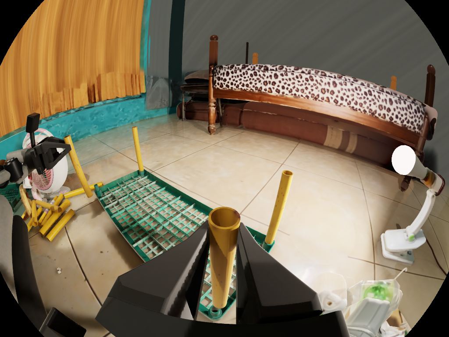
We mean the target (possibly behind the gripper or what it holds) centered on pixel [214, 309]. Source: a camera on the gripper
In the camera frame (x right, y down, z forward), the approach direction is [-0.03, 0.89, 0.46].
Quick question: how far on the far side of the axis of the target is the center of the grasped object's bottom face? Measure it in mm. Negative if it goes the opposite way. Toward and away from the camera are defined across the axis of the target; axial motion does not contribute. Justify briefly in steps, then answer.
Bottom at (219, 302), target at (214, 309)
Gap along the axis ≈ 33.0 mm
Pushed straight on, it lands at (219, 308)
Its miss has a component of 0.8 px away from the camera
Scale that way ≈ 0.56 px/mm
Offset = 0.8 / 0.56 = 1.4 mm
Answer: 1.4
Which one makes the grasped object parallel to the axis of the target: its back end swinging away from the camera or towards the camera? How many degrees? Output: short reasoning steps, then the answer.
If it were straight, the grasped object would be seen about 17° from end-on
It's seen about 16° from end-on
Its back end leans 17 - 16 = 1° towards the camera, so its bottom points away from the camera
Answer: 1° away
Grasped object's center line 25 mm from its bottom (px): (219, 297)
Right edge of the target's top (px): (220, 309)
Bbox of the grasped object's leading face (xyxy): [212, 296, 226, 308]
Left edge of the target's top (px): (209, 308)
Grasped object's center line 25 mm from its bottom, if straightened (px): (219, 297)
